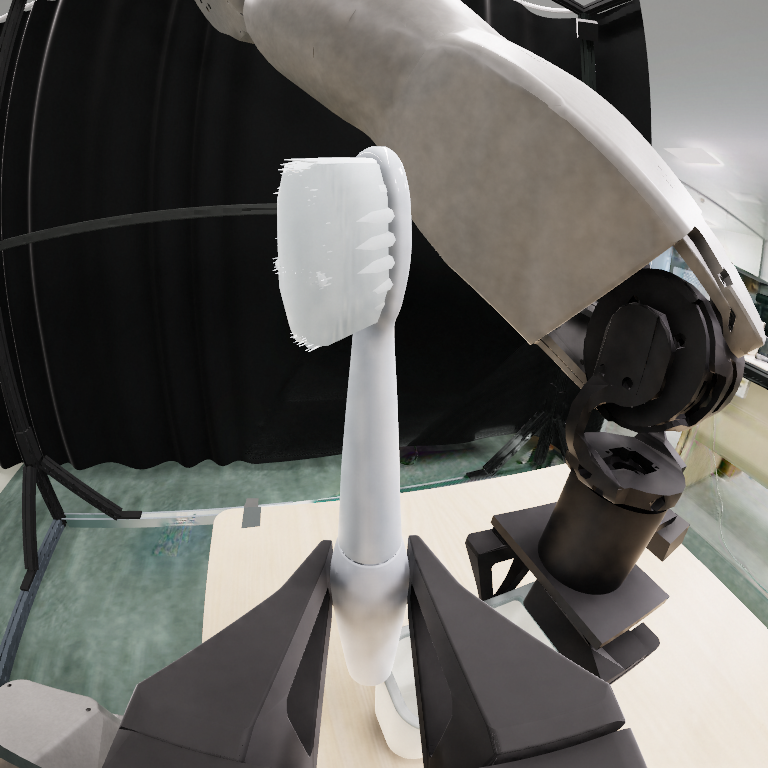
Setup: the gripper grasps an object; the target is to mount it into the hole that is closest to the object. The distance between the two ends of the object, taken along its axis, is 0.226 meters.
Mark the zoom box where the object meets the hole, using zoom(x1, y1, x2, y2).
zoom(210, 458, 520, 768)
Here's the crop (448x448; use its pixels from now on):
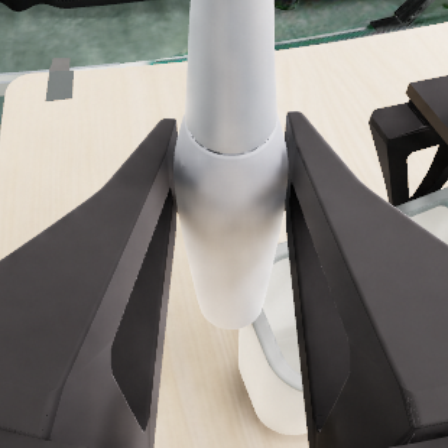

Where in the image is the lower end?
[231, 302]

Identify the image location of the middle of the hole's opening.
[304, 316]

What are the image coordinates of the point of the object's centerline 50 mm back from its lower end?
[230, 270]

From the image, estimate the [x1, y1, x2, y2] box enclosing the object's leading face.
[199, 274, 262, 330]

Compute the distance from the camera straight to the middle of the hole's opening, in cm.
24.2 cm

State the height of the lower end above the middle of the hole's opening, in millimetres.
11.2 mm

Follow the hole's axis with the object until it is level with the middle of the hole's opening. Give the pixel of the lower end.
[230, 312]

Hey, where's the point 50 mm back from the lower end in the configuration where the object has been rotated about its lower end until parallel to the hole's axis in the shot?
[234, 241]

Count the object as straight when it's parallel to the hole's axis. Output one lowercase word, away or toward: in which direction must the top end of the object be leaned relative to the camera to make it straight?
away

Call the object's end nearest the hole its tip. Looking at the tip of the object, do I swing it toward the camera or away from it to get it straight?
Toward

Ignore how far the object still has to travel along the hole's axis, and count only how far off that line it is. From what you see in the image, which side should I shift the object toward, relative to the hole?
The right

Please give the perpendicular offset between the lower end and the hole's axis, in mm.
29.6 mm
